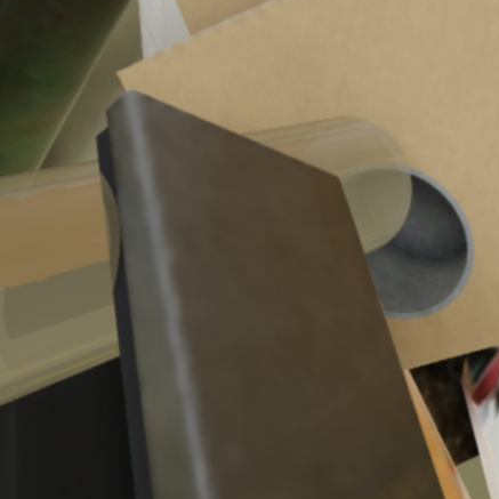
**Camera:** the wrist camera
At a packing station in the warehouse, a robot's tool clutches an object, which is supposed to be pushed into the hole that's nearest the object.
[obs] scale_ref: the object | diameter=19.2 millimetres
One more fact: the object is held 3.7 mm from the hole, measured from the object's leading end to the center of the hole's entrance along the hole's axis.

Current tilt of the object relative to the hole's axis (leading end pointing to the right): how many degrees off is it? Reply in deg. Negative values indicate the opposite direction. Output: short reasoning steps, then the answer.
Leading end at (350, 184)
50 mm back along its center line: (110, 254)
If it were straight, that would be at (181, 362)
The difference has a component of 74.2 px to the left
At about 9.05 px/mm, that's 74.2 / 9.05 = 8.2 mm
Its back end leans asin(8.2 / 50) = 9° that way, so its leading end points to the right
Answer: 9

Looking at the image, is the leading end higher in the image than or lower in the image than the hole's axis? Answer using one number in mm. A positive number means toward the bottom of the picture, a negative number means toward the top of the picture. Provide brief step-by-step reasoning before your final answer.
Leading end at (350, 184), hole at (391, 242)
Gap along the axis ≈ 3.7 mm
Pushed straight in, it lands at (358, 175)
Its miss has a component of 62.4 px toward the top of the picture
Scale that way ≈ 6.49 px/mm
Offset = 62.4 / 6.49 = 9.6 mm
Answer: -9.6

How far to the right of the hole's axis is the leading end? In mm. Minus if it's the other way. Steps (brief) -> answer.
Leading end at (350, 184), hole at (391, 242)
Gap along the axis ≈ 3.7 mm
Pushed straight in, it lands at (358, 175)
Its miss has a component of 33.1 px to the left
Scale that way ≈ 6.71 px/mm
Offset = 33.1 / 6.71 = 4.9 mm
Answer: -4.9

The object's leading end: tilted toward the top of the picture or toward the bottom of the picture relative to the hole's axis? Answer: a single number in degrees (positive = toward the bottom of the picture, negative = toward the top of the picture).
11
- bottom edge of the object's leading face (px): (344, 251)
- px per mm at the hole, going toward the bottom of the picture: 6.4
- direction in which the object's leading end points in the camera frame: [0.47, -0.07, 0.88]
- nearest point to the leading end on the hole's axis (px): (383, 252)
